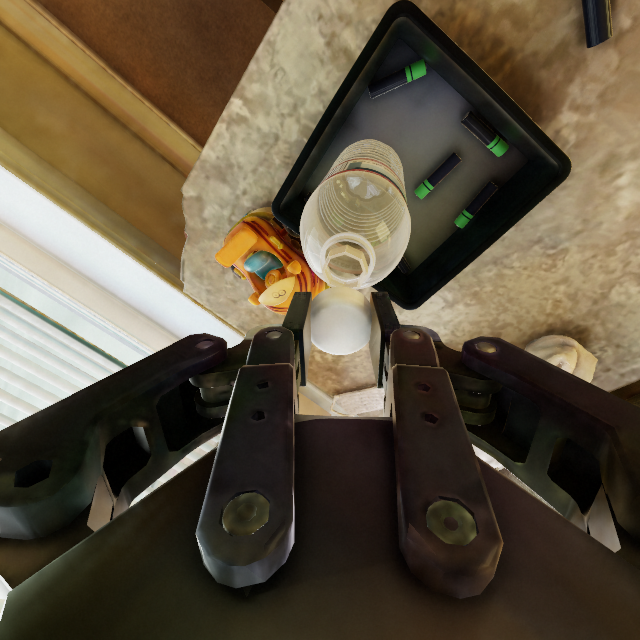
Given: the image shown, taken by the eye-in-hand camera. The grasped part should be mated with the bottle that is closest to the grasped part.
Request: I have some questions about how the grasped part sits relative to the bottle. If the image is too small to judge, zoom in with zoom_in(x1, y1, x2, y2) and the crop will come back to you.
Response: zoom_in(270, 220, 420, 370)
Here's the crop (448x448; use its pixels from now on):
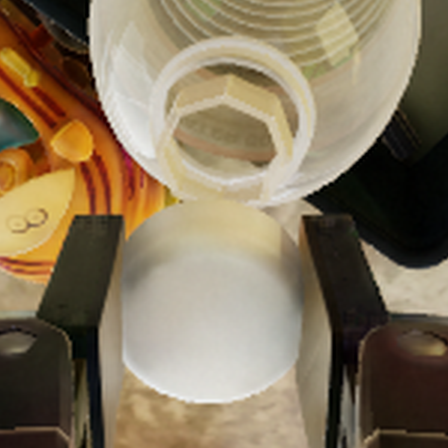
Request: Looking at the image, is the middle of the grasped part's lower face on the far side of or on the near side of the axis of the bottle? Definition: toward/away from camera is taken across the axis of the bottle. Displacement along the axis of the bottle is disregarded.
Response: Far side
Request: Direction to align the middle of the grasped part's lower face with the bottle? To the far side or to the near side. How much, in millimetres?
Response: Near side, 4.8 mm
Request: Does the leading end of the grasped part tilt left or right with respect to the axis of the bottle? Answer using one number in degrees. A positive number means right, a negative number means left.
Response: -7
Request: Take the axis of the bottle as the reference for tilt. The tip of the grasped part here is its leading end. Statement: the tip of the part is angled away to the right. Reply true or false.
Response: false
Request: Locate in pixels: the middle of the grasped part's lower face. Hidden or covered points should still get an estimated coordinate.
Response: (208,285)
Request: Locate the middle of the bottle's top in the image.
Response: (221,157)
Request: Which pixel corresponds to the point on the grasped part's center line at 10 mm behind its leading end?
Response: (209,324)
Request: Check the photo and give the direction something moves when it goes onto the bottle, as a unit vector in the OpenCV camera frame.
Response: [0.17, -0.58, 0.80]
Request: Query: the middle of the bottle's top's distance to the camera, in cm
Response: 16.0 cm
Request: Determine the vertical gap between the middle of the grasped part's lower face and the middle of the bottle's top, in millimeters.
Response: 27.5 mm
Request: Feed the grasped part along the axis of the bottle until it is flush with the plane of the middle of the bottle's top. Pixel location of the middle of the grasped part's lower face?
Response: (230,187)
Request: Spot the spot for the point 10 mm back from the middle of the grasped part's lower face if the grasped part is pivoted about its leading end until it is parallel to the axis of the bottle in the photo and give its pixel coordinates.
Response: (199,328)
